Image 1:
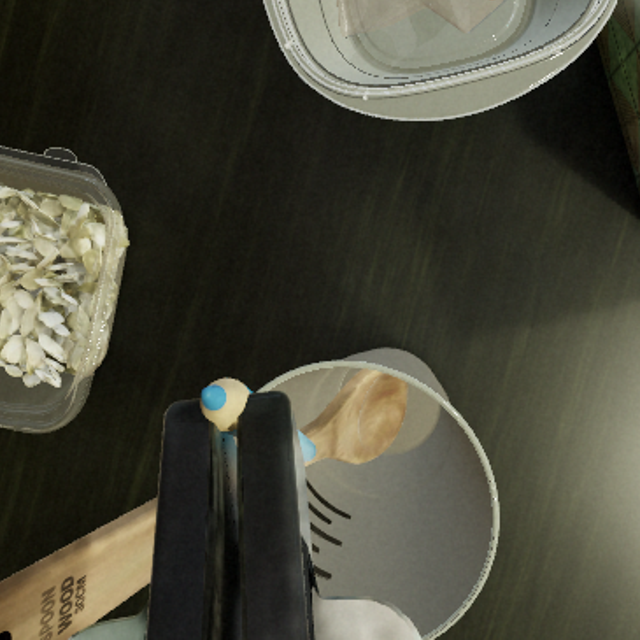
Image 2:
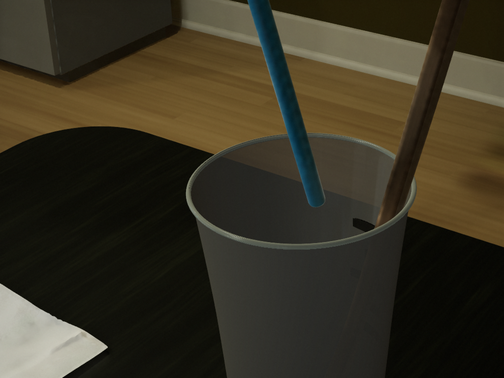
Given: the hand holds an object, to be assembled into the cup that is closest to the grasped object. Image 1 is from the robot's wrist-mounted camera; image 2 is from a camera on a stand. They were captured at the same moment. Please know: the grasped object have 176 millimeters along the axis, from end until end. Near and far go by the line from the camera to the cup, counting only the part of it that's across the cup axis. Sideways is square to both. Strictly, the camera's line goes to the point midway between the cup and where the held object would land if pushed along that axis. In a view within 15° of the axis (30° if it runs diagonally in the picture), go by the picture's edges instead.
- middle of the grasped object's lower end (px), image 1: (305, 450)
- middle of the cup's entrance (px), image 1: (348, 509)
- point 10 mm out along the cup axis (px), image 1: (344, 520)
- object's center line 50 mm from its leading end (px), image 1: (293, 443)
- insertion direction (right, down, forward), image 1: [0.20, 0.02, 0.98]
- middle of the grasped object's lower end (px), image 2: (317, 202)
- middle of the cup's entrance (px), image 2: (300, 183)
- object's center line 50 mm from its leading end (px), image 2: (290, 109)
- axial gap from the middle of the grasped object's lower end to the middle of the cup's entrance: 4.3 mm
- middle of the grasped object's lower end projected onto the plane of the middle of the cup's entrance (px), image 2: (317, 211)
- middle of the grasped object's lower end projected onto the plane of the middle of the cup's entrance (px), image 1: (308, 447)
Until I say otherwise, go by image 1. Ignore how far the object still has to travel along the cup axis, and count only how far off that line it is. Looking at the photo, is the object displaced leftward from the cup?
Yes
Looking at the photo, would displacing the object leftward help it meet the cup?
No
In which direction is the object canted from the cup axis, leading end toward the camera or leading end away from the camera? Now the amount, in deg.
away, 18°
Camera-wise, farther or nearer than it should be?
Nearer
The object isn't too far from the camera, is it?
No, it isn't.
